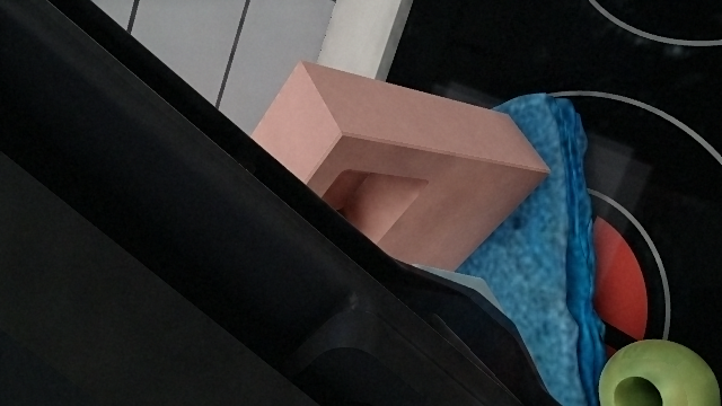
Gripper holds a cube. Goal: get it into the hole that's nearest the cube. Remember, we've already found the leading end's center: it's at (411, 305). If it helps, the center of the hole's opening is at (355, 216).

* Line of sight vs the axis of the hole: 59°
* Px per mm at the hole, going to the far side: 2.4
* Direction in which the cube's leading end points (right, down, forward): [-0.37, -0.71, 0.60]

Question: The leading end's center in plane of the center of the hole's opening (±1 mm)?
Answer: No
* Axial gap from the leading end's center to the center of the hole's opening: 21.1 mm
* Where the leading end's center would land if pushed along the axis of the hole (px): (369, 227)

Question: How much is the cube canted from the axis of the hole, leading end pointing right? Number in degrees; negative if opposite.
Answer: 1

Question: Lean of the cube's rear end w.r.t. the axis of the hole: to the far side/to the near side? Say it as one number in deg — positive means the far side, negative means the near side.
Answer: -5

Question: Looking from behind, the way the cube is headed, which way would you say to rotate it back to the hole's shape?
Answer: Counterclockwise.

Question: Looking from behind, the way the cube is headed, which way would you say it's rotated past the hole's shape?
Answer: Clockwise.

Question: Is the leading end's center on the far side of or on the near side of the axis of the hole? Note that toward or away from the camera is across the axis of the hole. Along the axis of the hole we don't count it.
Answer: Far side

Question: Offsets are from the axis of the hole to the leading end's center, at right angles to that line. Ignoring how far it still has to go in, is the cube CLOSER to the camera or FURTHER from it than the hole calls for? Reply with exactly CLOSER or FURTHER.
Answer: FURTHER

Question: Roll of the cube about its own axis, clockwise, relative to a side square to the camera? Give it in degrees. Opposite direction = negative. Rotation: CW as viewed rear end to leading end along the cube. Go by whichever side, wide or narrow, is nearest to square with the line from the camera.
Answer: -32
